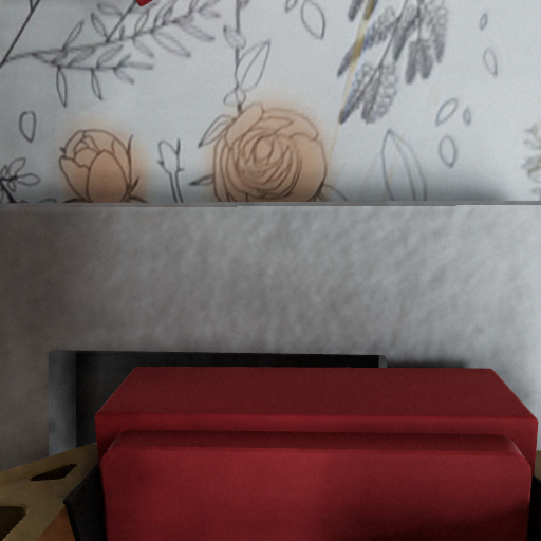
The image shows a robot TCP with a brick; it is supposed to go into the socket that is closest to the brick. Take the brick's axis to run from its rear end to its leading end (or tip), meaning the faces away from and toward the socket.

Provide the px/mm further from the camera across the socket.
5.2

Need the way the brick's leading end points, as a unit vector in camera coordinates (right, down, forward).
[0.07, -0.19, 0.98]

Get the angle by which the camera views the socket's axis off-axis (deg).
20.7

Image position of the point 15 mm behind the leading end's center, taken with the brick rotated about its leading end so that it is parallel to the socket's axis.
(310, 482)

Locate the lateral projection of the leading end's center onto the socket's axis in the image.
(210, 443)

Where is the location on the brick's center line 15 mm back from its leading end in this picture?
(310, 498)

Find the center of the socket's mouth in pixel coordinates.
(213, 438)

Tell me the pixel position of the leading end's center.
(310, 449)

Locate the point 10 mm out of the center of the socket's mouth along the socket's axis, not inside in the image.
(203, 457)

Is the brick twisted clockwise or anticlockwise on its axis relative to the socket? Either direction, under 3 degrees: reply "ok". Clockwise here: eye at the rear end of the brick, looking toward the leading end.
ok

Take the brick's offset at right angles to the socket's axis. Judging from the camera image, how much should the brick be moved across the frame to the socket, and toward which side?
17.9 mm toward the left

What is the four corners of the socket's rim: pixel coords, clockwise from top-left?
(48, 349), (387, 355), (385, 530), (49, 517)

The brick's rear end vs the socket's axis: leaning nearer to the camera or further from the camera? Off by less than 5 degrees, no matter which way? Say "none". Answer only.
Further

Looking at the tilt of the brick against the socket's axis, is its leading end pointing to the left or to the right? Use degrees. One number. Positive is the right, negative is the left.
-2.9

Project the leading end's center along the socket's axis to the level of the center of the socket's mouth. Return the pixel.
(310, 443)
